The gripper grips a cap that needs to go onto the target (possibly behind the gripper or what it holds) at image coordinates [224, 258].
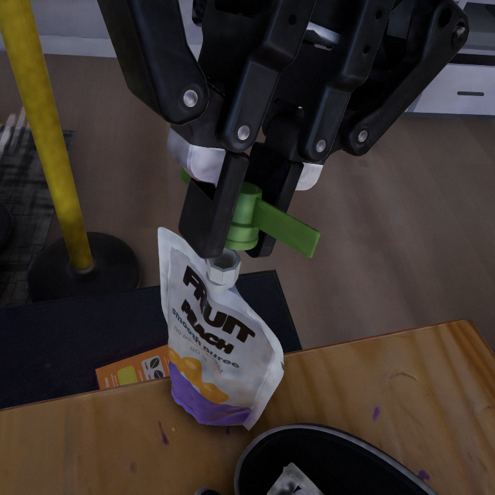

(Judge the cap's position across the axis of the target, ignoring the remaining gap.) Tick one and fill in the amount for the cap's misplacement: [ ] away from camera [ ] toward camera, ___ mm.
Away from camera, 2.3 mm
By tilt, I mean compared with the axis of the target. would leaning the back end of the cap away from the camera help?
no
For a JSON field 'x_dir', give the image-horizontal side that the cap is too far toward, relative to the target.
right
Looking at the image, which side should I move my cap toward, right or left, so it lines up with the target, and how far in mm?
Left, 1.9 mm
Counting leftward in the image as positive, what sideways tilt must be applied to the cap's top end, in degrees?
4°
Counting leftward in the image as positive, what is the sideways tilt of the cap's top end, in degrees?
-4°
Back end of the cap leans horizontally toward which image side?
Right
